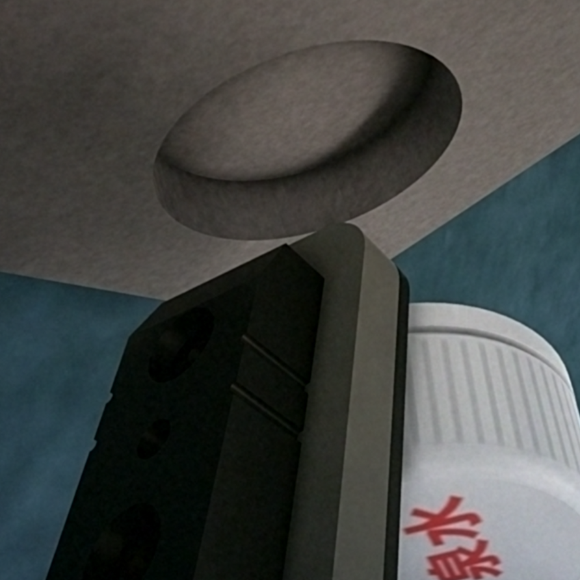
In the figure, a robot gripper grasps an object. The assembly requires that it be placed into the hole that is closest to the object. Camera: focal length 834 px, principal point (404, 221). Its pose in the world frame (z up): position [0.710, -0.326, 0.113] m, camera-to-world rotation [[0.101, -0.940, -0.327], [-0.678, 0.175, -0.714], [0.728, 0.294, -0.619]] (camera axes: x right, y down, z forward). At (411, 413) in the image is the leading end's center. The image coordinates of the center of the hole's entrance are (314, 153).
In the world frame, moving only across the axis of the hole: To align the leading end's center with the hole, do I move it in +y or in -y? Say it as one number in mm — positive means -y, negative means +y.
0.1
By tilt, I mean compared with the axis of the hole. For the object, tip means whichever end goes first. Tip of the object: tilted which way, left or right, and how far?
11.1° to the right
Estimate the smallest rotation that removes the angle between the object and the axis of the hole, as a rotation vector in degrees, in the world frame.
[17, -10, 16]
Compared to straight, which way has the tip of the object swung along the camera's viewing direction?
Away from the camera
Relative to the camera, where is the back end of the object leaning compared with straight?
Toward the camera
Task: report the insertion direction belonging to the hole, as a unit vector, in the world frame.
[0.60, -0.23, -0.77]
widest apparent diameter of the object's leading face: 321 px
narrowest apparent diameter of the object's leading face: 199 px
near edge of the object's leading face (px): (386, 303)
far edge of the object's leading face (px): (430, 499)
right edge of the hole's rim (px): (462, 100)
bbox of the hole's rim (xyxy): [153, 40, 461, 240]
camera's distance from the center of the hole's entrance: 10.3 cm
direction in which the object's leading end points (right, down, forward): [-0.09, -0.64, 0.76]
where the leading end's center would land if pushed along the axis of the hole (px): (314, 152)
